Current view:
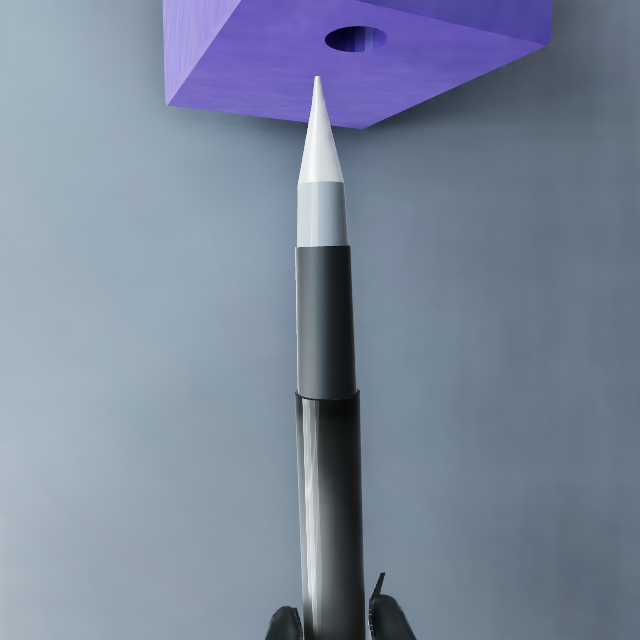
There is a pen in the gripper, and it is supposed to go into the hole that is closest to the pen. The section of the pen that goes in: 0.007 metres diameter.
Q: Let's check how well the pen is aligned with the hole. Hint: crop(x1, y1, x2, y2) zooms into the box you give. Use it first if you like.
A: crop(120, 0, 480, 360)
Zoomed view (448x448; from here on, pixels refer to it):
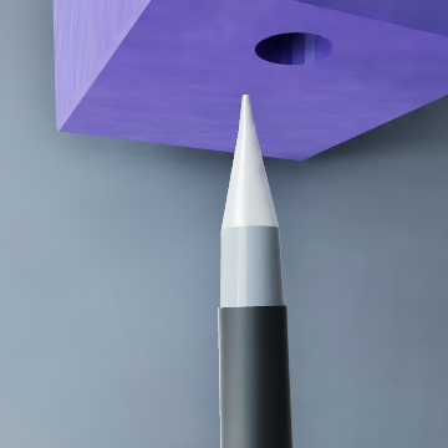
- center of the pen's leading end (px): (246, 95)
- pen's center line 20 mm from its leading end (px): (251, 272)
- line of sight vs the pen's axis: 73°
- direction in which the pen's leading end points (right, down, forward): [-0.03, -0.99, -0.12]
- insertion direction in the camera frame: [0.00, -1.00, -0.09]

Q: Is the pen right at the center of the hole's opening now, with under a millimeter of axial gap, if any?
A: no
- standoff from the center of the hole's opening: 5.0 mm
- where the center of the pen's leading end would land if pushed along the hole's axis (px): (246, 50)

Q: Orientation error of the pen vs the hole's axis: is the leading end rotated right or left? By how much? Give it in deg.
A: 2° left

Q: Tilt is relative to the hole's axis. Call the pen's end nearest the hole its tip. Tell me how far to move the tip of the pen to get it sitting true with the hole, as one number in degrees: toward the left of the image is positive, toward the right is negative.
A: -2°

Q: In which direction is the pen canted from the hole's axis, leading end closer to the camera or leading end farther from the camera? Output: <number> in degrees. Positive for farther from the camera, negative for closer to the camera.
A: -1
